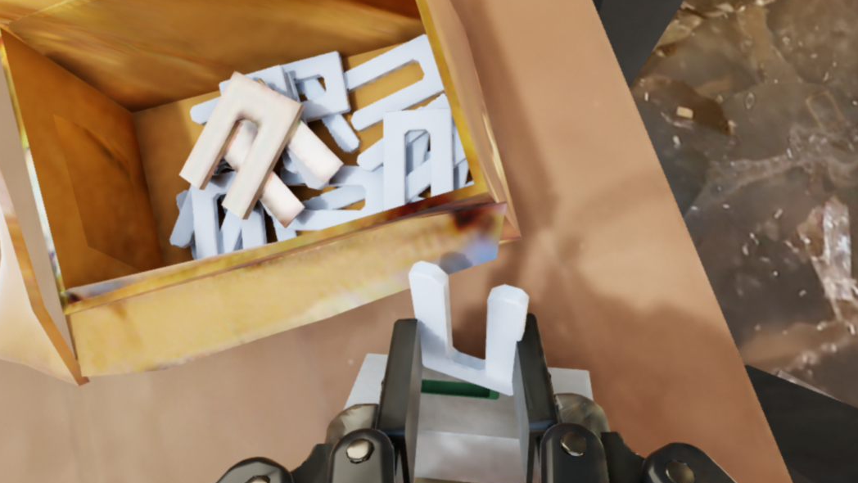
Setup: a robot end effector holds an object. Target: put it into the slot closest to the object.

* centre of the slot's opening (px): [445, 388]
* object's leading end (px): [469, 375]
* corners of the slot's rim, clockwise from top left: [404, 378], [490, 385], [489, 397], [400, 390]
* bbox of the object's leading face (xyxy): [422, 354, 517, 397]
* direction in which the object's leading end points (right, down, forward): [0.01, 0.72, 0.70]
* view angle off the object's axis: 25 deg
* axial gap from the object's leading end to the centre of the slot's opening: 16.8 mm
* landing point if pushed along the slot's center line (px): [469, 413]
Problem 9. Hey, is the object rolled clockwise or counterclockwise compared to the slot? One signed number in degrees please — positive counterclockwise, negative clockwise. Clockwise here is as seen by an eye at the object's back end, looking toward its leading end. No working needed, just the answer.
-13
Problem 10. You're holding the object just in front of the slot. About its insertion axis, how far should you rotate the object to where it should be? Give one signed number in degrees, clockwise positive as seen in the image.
-13°
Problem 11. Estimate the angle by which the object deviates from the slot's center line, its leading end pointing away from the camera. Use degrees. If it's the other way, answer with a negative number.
19
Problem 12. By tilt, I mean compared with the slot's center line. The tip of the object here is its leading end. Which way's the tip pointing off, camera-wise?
Away from the camera.
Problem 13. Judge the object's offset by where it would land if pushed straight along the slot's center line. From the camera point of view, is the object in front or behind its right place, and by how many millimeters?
In front, 10.8 mm
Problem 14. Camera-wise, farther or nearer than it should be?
Nearer
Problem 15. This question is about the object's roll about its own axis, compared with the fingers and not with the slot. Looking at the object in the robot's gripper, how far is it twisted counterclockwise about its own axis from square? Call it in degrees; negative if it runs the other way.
-21
